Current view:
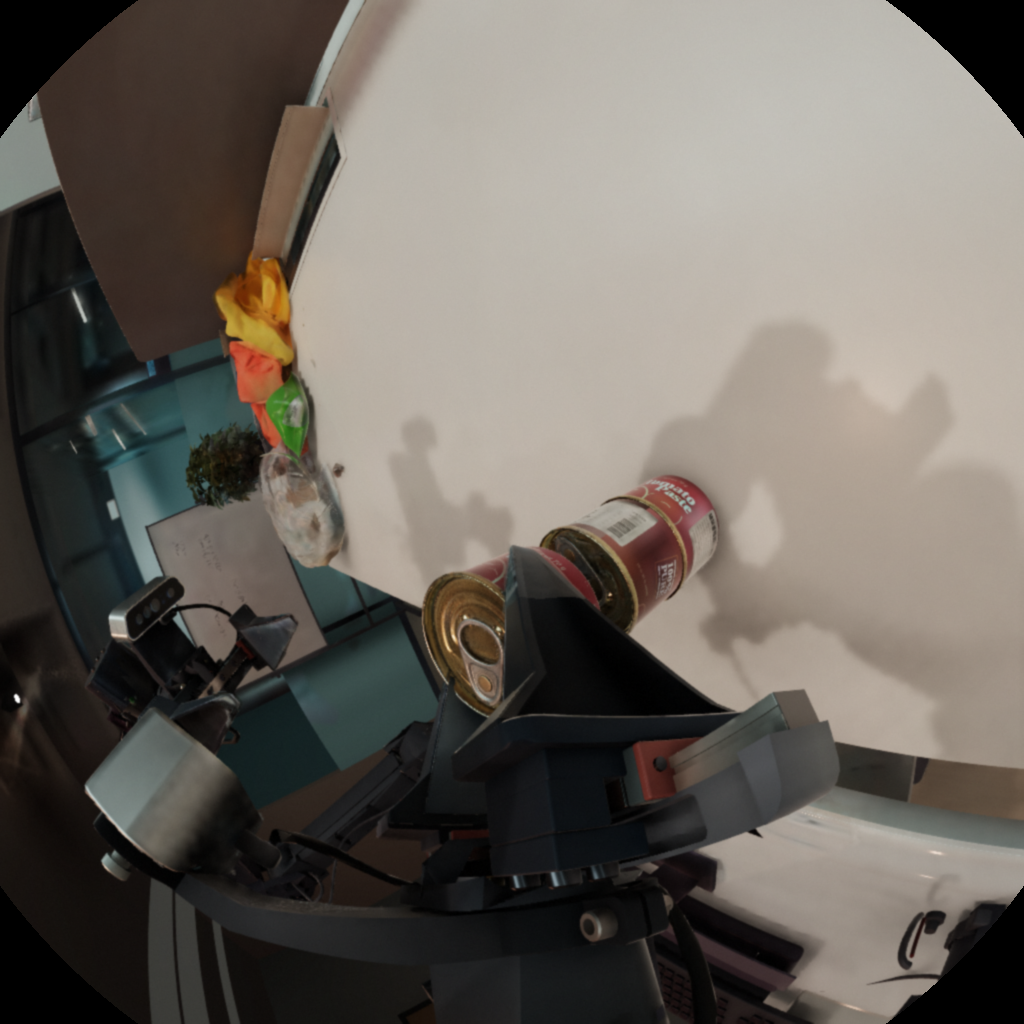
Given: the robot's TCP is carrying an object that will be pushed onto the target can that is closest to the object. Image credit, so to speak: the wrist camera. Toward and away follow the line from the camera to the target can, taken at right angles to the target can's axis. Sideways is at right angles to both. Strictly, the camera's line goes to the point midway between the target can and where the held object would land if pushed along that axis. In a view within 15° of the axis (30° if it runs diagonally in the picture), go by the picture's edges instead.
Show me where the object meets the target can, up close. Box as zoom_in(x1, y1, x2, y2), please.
zoom_in(410, 450, 710, 750)
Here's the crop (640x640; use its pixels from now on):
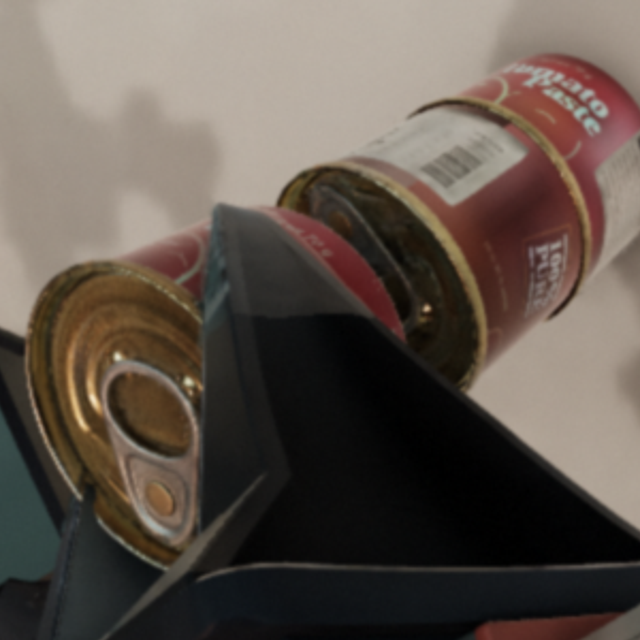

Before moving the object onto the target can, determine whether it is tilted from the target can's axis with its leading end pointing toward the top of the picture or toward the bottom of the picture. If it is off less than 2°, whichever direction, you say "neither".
neither

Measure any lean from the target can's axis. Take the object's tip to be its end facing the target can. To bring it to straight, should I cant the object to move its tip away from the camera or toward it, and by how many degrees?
Tip toward the camera, 16°

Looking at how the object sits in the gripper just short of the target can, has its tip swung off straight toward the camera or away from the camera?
Its tip has swung 16° away from the camera.
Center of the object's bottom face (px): (291, 343)
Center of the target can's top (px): (365, 296)
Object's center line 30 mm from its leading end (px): (179, 411)
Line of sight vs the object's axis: 44°
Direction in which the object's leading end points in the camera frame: [0.65, -0.20, 0.73]
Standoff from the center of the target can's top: 19.6 mm
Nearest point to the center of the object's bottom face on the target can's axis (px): (292, 345)
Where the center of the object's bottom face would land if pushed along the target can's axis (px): (364, 294)
